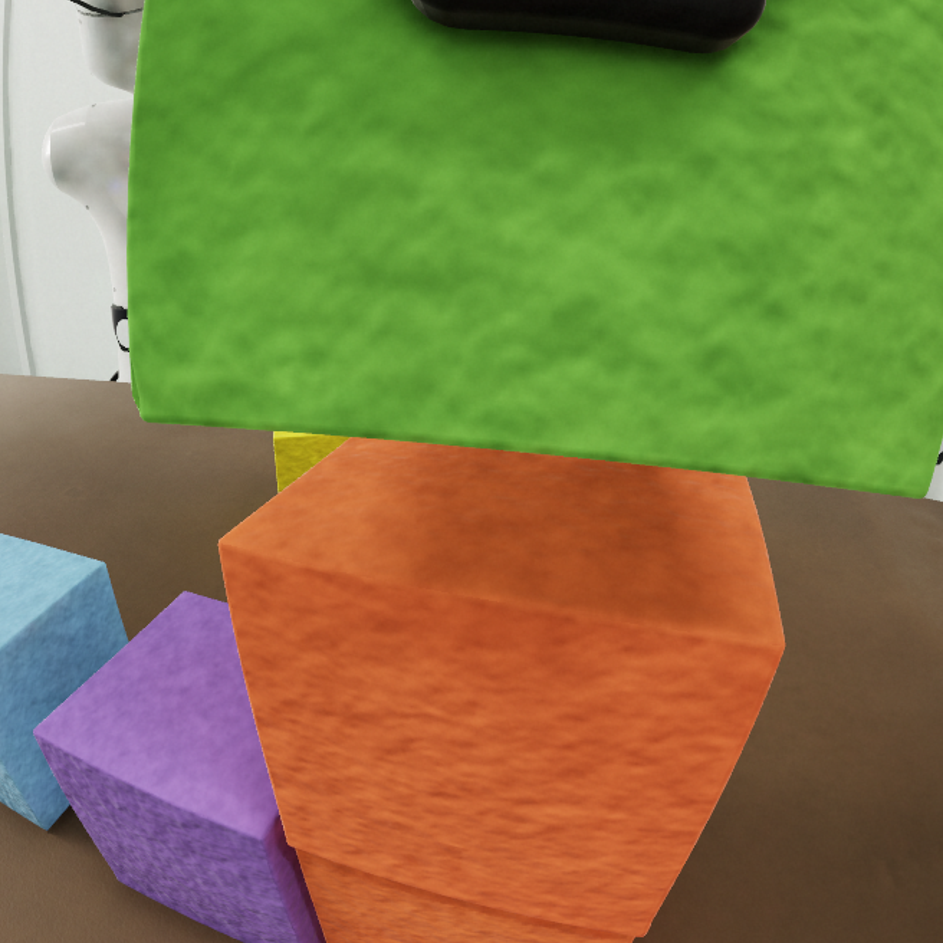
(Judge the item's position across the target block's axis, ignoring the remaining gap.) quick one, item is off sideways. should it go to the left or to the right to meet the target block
to the right

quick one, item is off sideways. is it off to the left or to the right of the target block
to the left

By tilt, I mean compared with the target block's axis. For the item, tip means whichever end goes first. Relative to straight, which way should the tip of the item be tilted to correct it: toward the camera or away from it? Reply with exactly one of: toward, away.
away

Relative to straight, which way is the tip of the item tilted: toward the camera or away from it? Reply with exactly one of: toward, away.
toward

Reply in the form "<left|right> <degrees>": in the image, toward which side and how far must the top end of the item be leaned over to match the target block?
left 2

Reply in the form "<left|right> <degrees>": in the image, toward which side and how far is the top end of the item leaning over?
right 2

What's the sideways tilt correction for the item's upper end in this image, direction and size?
Left, 2°

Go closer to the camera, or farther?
Farther.

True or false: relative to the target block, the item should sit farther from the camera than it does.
True

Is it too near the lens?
Yes
